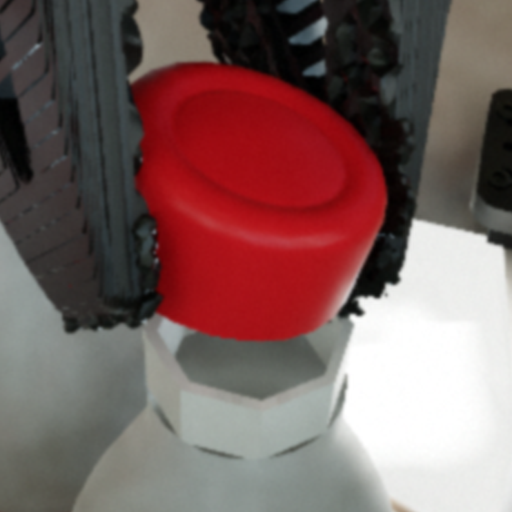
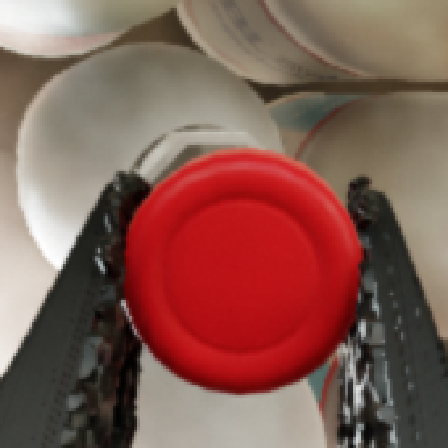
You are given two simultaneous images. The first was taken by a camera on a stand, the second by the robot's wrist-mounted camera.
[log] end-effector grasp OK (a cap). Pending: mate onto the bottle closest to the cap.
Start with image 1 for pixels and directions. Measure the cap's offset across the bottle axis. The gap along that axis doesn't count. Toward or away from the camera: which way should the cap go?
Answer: Toward the camera
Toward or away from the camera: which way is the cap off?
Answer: Away from the camera
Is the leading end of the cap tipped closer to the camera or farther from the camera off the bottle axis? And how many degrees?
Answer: closer, 5°
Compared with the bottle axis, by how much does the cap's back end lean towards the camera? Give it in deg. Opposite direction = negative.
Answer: -5
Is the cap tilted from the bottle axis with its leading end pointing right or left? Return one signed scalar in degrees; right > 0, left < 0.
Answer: -14
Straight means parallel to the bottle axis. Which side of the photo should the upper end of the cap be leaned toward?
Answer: The left.
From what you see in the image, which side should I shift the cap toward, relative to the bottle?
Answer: The right
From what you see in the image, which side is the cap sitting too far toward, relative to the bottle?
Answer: The left
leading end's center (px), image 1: (225, 242)
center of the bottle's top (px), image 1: (253, 327)
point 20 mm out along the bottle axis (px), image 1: (260, 209)
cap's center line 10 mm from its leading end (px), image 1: (250, 176)
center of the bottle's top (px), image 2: (217, 214)
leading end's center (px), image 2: (244, 260)
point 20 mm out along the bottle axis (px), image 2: (251, 234)
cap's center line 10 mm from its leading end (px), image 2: (242, 272)
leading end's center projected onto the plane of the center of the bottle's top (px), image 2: (227, 247)
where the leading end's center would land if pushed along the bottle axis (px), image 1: (223, 303)
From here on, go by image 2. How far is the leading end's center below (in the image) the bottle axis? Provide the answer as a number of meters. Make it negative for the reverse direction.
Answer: 0.0047
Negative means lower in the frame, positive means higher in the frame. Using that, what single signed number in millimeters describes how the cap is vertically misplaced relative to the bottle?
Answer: -4.7 mm
